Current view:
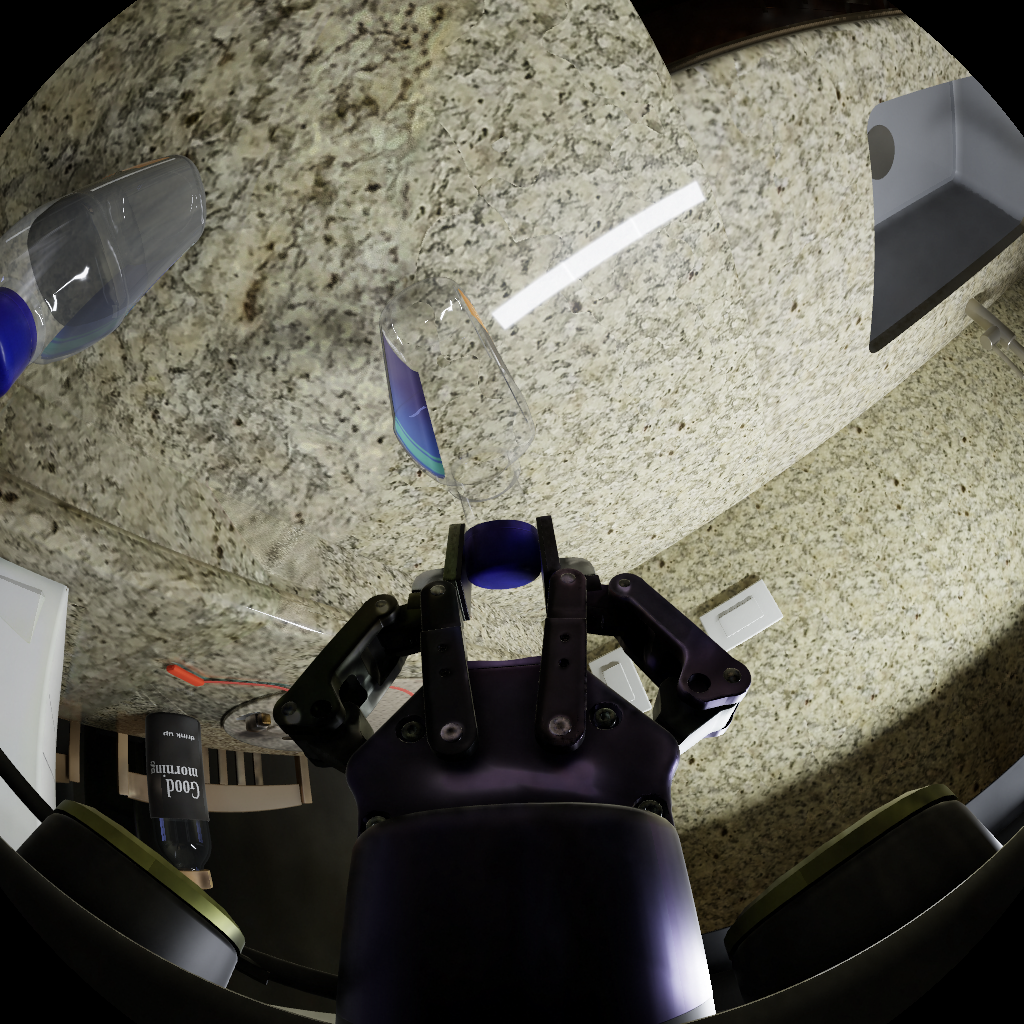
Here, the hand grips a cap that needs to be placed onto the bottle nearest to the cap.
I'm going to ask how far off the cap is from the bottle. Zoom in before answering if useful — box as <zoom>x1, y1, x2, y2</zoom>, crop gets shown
<zoom>380, 430, 600, 650</zoom>
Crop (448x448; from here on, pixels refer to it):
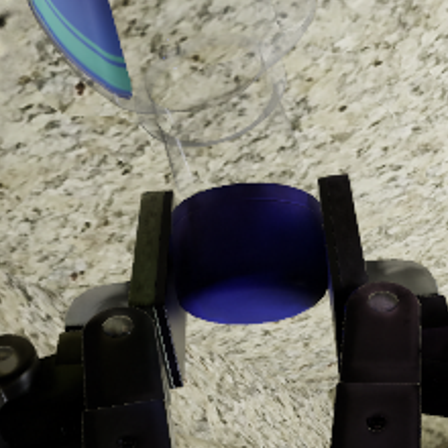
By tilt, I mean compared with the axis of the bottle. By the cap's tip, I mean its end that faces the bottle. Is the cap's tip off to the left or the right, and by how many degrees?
The right, 14°
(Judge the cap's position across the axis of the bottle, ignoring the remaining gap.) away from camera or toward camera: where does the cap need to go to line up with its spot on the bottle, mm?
toward camera, 8.7 mm
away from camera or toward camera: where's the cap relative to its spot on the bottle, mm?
away from camera, 8.7 mm
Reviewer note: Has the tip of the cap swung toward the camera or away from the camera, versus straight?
The tip has swung 8° toward the camera.
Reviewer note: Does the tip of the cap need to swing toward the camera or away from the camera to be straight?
The tip needs to swing 8° away from the camera.
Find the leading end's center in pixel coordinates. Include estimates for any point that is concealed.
(245, 215)
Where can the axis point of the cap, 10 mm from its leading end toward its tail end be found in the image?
(249, 261)
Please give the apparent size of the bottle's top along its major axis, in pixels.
143
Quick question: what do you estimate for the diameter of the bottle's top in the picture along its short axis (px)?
92
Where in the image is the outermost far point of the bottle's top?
(228, 143)
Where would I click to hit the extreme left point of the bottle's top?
(146, 125)
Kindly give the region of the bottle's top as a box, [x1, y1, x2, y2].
[144, 48, 282, 148]
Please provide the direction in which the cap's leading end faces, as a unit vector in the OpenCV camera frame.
[-0.08, -0.88, 0.46]
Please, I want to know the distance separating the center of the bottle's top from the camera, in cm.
18.7 cm
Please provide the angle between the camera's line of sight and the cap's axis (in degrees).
66
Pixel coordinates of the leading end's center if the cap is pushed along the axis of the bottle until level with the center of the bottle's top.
(215, 128)
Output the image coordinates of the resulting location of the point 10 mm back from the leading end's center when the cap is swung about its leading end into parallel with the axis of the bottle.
(259, 255)
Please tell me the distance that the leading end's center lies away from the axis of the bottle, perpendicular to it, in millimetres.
8.9
